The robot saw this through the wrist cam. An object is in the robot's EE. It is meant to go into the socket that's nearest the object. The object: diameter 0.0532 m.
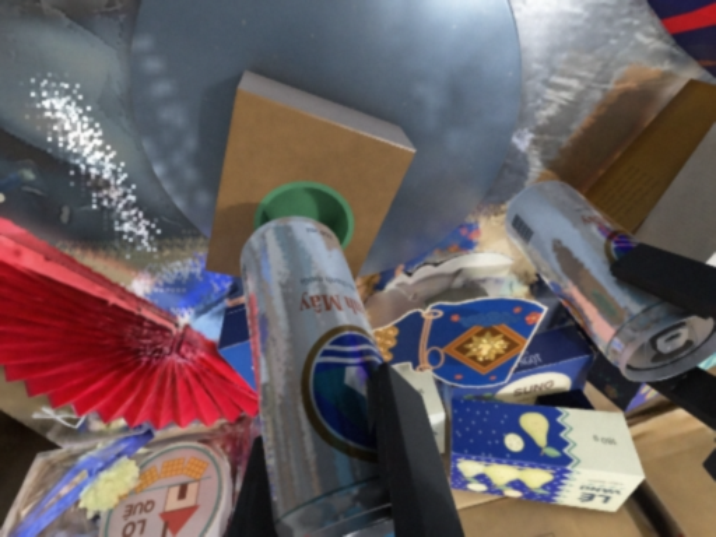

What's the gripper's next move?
Tilt the object's tail end 10° left and 10° to the near side, pivoting on its leading end. Move the object 9.3 mm right and 7.9 mm to the far side. Then push it straight in.

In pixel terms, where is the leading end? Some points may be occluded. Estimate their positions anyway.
(289, 248)

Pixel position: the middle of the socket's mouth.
(304, 227)

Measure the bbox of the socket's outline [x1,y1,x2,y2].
[260, 187, 348, 262]

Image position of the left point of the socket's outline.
(260, 227)

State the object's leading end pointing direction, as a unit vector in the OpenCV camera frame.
[-0.29, -0.73, 0.62]

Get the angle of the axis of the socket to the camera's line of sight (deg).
32°

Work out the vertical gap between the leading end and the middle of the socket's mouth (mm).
34.4 mm

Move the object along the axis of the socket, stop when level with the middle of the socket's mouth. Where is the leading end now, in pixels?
(289, 216)

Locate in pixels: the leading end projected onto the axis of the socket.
(306, 259)
